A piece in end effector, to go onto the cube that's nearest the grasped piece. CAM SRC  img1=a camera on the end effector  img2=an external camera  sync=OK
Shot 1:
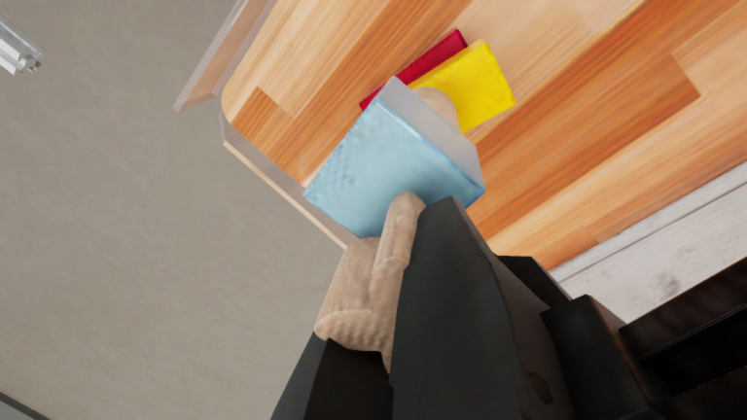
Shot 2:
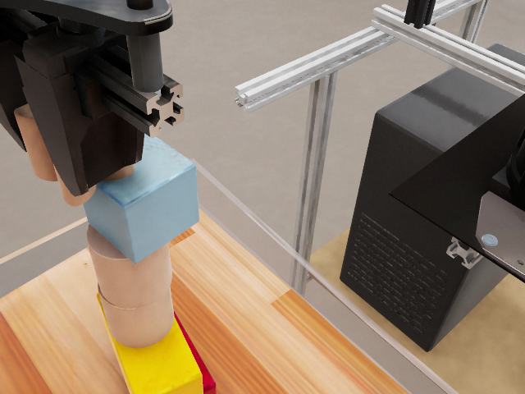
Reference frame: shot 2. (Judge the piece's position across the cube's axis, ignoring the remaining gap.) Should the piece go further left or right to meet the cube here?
right
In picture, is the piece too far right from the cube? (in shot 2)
No
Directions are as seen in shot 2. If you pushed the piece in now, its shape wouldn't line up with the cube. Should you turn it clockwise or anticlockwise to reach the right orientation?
Turn it clockwise.
